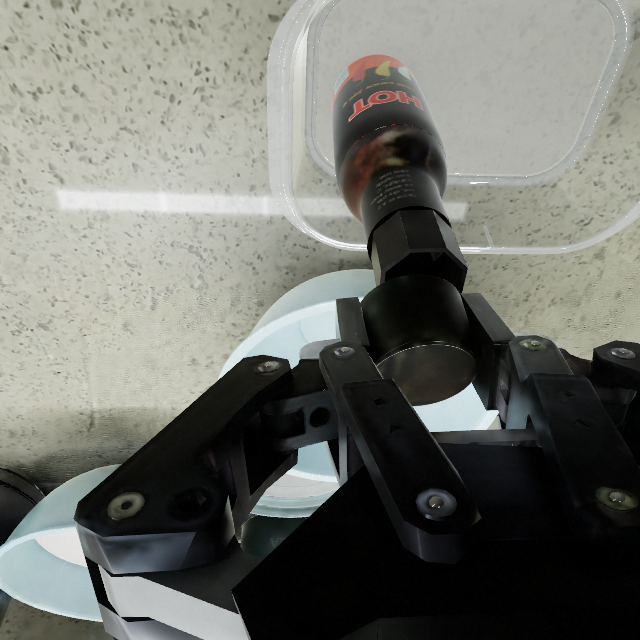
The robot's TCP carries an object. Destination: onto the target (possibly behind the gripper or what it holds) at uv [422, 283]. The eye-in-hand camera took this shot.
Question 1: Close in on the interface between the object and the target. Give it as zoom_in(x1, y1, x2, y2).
zoom_in(270, 210, 510, 450)
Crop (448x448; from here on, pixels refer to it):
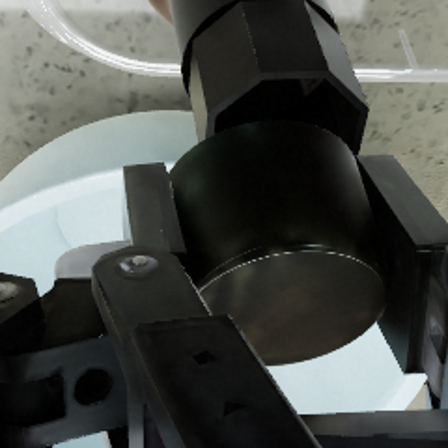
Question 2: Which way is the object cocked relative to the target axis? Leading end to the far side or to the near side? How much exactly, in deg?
Near side, 6°
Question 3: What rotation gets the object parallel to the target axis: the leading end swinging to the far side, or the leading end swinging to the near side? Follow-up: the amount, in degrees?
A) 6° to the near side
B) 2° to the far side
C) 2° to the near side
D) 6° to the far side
D
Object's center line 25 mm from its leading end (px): [282, 308]
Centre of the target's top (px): [284, 137]
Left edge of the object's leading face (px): [161, 212]
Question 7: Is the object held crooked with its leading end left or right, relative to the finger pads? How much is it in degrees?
Left, 1°
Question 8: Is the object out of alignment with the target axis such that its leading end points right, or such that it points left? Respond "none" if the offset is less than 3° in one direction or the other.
none
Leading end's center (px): [257, 189]
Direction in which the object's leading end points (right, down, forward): [-0.05, -0.75, 0.66]
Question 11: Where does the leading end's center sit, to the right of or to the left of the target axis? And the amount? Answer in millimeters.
Left, 7 mm
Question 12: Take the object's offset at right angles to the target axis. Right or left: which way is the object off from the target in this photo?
It's off to the left.
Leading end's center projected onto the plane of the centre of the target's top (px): [254, 176]
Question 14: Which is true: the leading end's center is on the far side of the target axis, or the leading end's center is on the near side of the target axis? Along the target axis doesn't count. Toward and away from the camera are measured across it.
Far side
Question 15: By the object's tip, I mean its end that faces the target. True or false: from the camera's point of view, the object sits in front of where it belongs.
False
